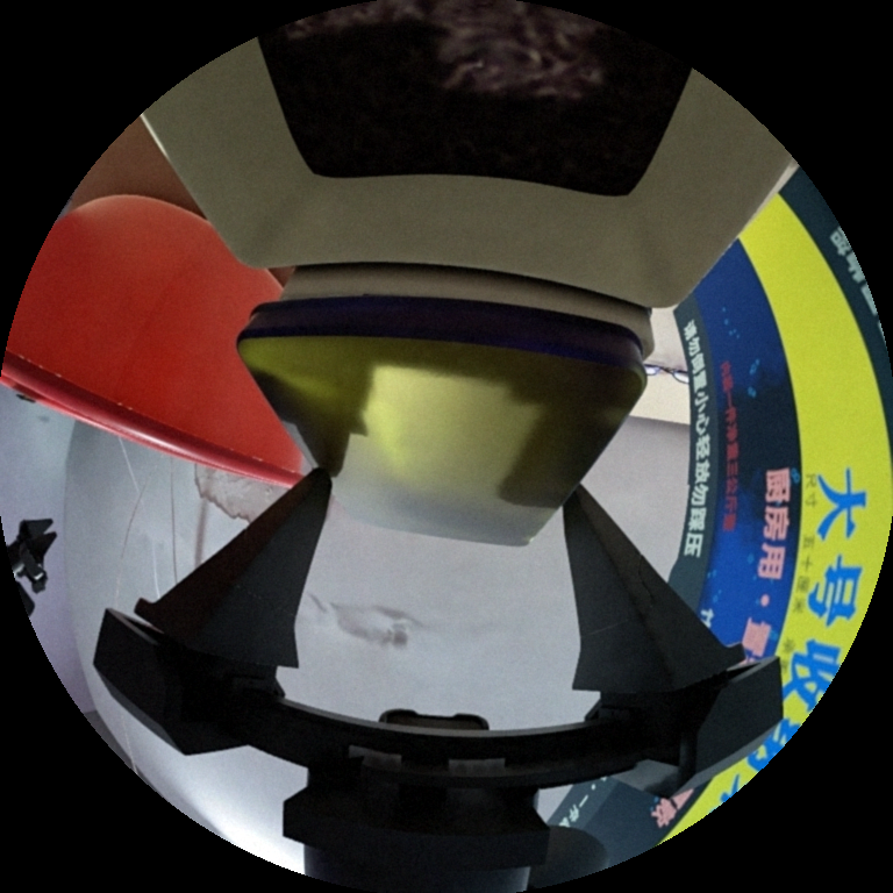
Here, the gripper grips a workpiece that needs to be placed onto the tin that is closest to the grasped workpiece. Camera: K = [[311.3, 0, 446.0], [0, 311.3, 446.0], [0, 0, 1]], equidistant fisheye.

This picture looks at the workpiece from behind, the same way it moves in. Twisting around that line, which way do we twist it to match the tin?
Clockwise.

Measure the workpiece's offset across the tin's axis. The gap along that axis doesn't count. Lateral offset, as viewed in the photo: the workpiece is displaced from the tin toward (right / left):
Left

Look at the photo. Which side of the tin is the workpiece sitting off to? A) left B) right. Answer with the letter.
A

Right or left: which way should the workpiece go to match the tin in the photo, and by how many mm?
Right, 4.4 mm

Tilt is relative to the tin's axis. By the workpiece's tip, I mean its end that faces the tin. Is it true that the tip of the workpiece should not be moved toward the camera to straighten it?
No

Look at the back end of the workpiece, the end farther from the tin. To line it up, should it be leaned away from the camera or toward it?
Away
